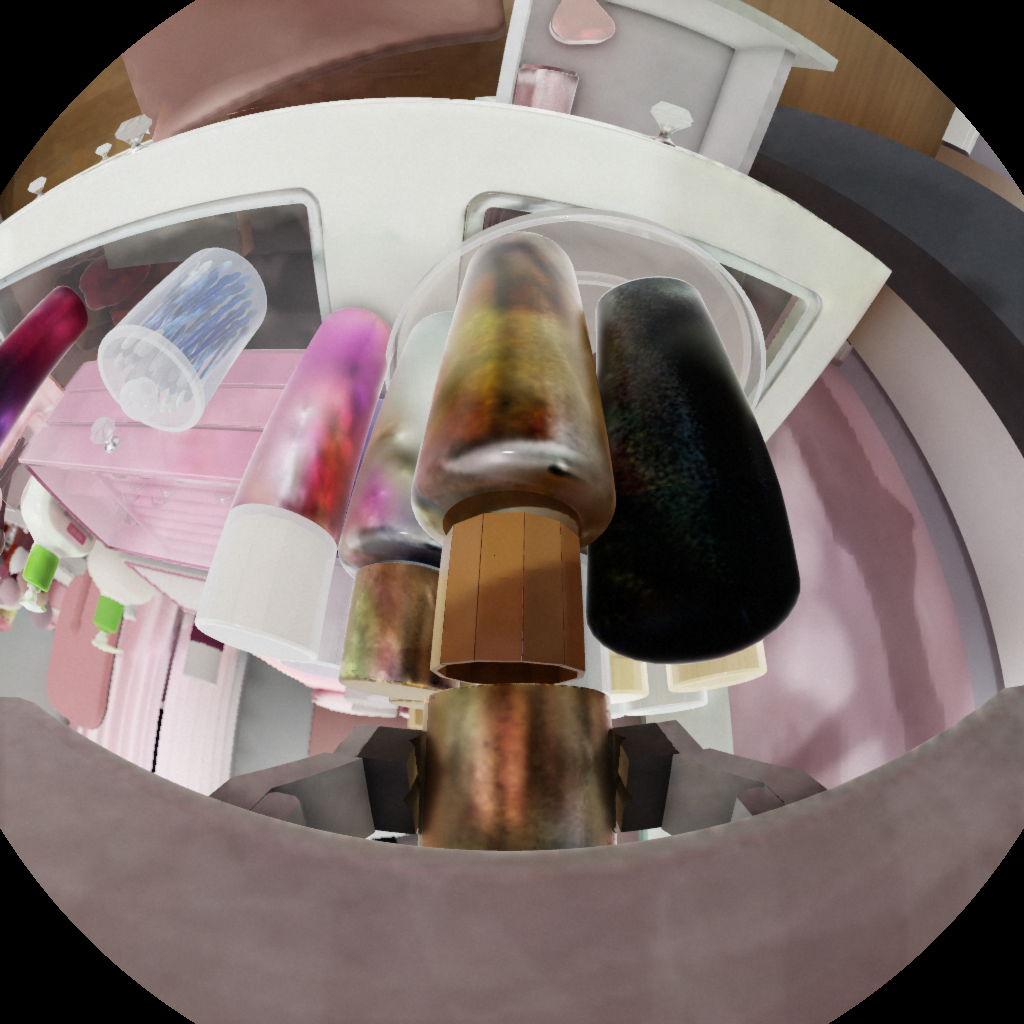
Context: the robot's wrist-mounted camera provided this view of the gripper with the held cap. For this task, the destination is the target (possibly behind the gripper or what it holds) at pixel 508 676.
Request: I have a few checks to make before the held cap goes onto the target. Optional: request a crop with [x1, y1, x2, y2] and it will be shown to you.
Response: [330, 590, 650, 910]
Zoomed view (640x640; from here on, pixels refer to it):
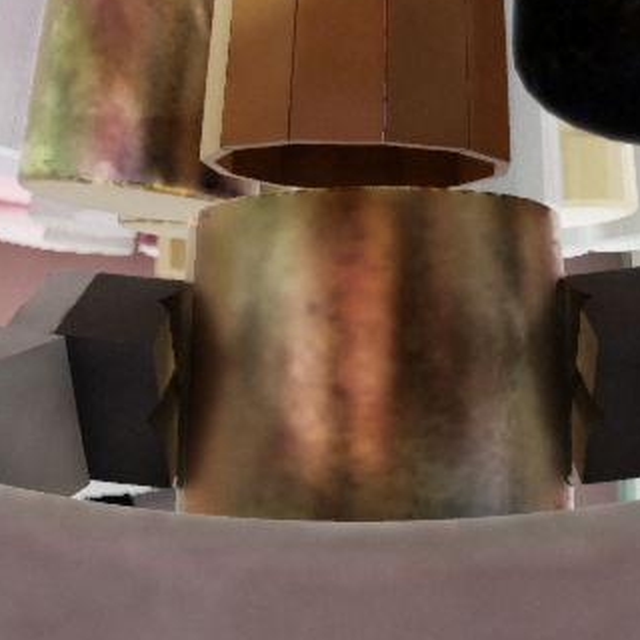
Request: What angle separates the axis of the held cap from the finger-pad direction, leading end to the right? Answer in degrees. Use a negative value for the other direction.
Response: 0.2
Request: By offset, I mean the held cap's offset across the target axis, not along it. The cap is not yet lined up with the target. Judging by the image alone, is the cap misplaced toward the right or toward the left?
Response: Toward the right
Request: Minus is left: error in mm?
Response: 2 mm
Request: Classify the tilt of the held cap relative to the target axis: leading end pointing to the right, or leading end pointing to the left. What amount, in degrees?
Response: 1.0° left
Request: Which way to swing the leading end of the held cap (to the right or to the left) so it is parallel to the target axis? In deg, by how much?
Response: 1.0° right
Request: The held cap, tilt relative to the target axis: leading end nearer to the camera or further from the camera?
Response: further
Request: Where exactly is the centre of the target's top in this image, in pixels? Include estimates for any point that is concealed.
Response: (357, 173)
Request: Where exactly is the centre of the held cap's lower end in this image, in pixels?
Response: (374, 231)
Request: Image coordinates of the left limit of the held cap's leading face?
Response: (191, 226)
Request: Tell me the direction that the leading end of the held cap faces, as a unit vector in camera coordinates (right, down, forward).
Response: [0.00, -0.78, 0.62]
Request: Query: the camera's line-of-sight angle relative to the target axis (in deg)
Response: 80.3
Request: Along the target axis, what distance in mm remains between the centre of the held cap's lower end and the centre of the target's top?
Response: 7 mm
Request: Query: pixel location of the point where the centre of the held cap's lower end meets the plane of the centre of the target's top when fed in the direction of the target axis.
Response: (375, 173)
